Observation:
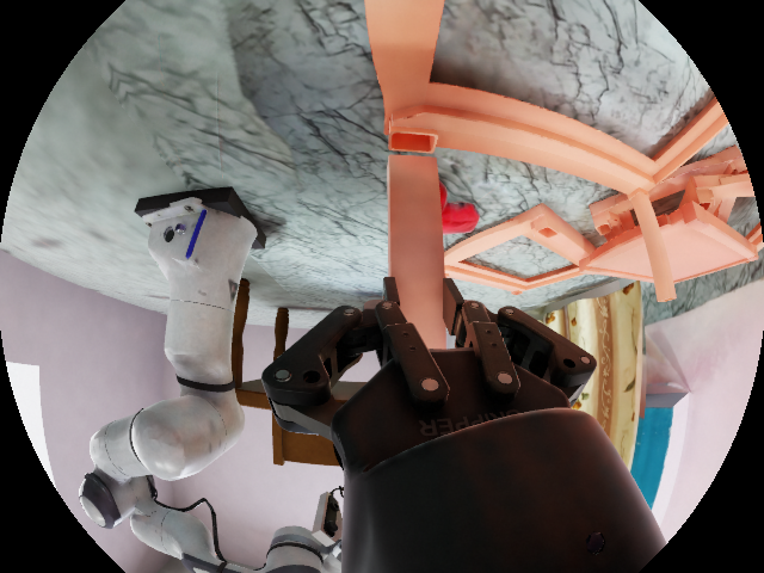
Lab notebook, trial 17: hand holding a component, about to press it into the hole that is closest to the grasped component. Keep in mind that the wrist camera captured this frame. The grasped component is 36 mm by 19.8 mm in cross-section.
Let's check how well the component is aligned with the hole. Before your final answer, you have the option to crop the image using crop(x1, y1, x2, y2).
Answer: crop(280, 50, 530, 300)
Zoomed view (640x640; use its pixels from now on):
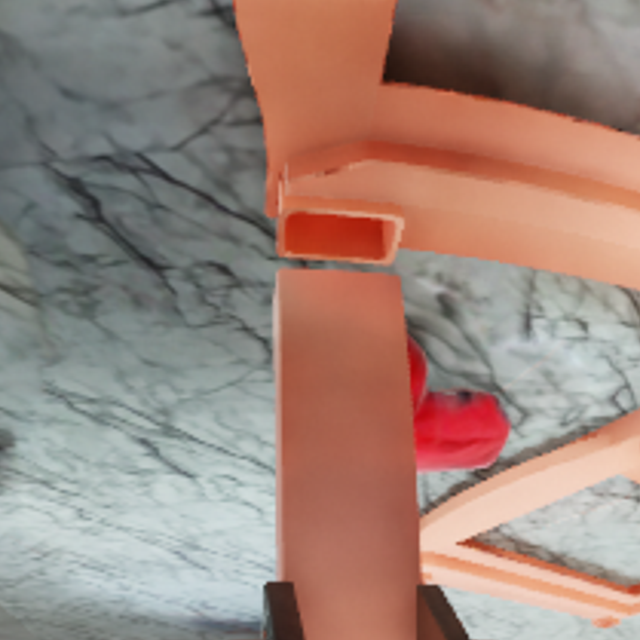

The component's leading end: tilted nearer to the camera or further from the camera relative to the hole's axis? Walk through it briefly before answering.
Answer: Leading end at (335,289)
50 mm back along its center line: (343,442)
If it were straight, that would be at (341,430)
The difference has a component of 13.6 px further from the camera
At about 1.82 px/mm, that's 13.6 / 1.82 = 7.5 mm
Its tail end leans asin(7.5 / 50) = 9° that way, so its leading end points nearer to the camera
So: Nearer

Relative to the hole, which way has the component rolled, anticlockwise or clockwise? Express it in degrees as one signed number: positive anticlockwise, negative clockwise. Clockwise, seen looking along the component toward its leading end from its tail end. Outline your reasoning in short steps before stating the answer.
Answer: Across its leading end, its midline runs from (275,286) to (394,293)
Matched to the hole, that would run from (275,286) to (394,292)
So it's rolled about 1° clockwise
So: -1

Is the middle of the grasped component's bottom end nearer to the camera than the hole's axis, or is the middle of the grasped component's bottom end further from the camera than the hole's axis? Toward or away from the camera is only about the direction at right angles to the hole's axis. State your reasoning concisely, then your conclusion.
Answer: Leading end at (335,289), hole at (339,236)
Gap along the axis ≈ 31.0 mm
Pushed straight in, it lands at (332,221)
Its miss has a component of 15.6 px nearer to the camera
Scale that way ≈ 2.13 px/mm
Offset = 15.6 / 2.13 = 7.3 mm
So: Nearer

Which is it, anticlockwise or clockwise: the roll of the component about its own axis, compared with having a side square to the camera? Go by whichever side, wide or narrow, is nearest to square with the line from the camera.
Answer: Clockwise

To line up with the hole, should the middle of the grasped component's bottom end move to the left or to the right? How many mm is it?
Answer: Right, 2.1 mm

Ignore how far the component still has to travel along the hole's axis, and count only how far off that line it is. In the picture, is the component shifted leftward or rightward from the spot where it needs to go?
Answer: It's shifted leftward.
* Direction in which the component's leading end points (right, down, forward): [0.00, -0.99, 0.12]
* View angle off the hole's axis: 44 degrees
